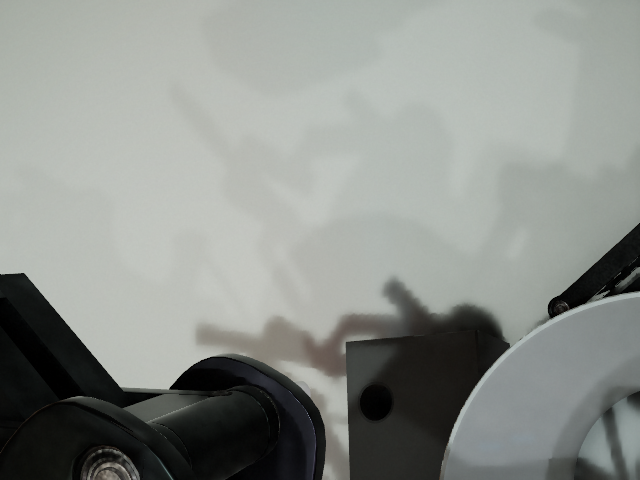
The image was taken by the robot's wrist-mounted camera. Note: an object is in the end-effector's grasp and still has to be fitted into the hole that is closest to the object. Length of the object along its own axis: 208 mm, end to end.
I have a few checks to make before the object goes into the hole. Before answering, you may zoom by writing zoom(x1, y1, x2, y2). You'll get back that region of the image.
zoom(260, 290, 450, 480)
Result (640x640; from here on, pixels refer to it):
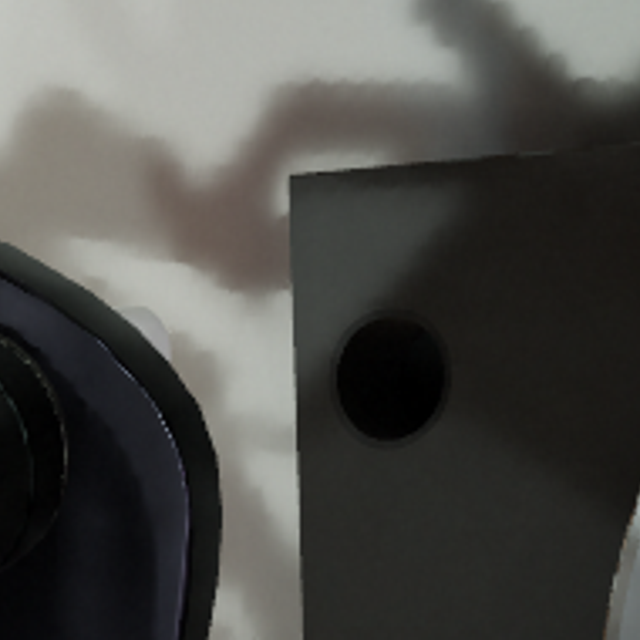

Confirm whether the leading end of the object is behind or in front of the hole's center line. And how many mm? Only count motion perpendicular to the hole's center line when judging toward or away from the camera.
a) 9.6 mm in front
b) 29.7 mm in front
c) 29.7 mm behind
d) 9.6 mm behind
d

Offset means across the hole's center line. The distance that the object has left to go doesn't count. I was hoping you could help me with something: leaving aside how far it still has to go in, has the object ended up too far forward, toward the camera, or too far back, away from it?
back

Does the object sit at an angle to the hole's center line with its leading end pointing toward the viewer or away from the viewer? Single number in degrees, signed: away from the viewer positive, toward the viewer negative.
-7

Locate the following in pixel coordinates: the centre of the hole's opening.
[390, 378]

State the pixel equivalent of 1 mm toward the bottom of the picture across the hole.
11.6

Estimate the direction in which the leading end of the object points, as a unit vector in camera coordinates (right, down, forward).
[0.59, 0.09, 0.80]

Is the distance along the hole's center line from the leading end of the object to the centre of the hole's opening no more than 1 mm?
No

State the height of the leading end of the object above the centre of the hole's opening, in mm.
29.1

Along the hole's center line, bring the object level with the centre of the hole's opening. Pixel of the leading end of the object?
[293, 368]
